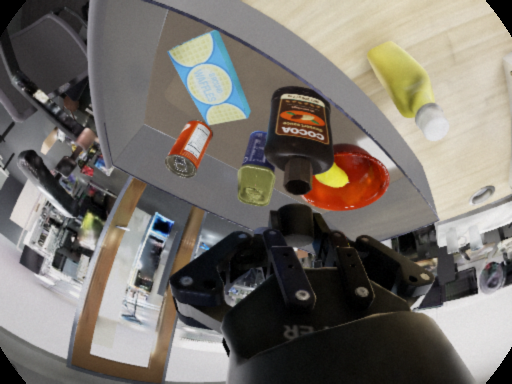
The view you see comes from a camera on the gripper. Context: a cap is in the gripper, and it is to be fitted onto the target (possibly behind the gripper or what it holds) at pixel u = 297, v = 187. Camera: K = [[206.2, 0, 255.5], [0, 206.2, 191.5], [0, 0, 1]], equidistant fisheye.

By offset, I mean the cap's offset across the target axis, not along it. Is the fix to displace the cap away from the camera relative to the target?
No
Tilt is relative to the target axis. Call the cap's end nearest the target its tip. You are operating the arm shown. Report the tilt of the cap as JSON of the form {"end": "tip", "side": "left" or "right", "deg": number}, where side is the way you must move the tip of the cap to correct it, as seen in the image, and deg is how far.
{"end": "tip", "side": "right", "deg": 7}
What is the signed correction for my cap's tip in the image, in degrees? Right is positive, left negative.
7°
